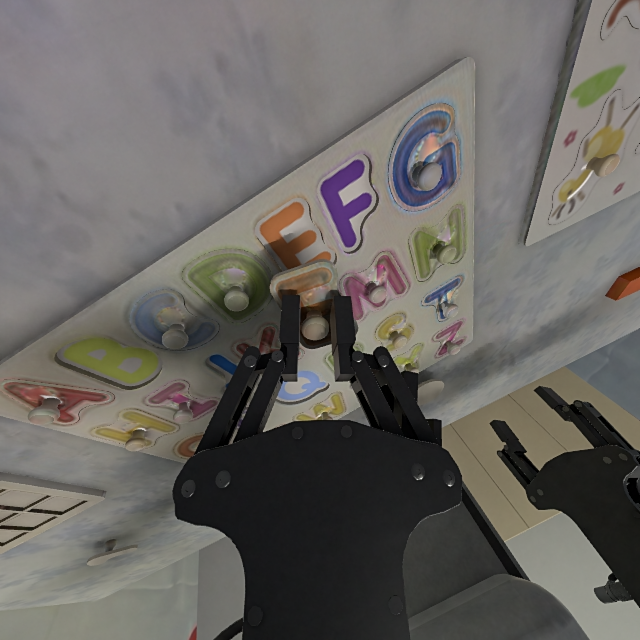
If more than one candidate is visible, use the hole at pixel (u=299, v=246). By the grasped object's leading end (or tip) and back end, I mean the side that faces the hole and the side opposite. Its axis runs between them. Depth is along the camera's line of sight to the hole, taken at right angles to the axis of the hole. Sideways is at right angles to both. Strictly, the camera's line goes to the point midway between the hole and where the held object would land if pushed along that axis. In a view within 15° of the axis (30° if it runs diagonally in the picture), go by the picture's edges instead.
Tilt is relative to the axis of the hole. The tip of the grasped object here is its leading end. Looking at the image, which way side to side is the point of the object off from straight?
Right
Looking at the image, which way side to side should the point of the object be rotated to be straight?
Left
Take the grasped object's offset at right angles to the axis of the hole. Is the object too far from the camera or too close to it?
Too far from the camera, by 13.0 mm.
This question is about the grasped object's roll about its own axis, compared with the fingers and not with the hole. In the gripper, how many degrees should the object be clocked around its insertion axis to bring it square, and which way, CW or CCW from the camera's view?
23° CW
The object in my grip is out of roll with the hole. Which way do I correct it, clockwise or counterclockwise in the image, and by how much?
Counterclockwise, by 8°.
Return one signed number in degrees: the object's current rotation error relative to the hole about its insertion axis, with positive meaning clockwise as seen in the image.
8
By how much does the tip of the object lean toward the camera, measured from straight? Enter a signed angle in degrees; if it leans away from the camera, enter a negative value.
-9°
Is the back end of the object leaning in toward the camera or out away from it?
toward
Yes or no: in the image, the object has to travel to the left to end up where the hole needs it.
No
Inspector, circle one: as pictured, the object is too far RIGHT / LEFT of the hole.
Left
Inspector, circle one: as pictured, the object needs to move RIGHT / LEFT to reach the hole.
Right
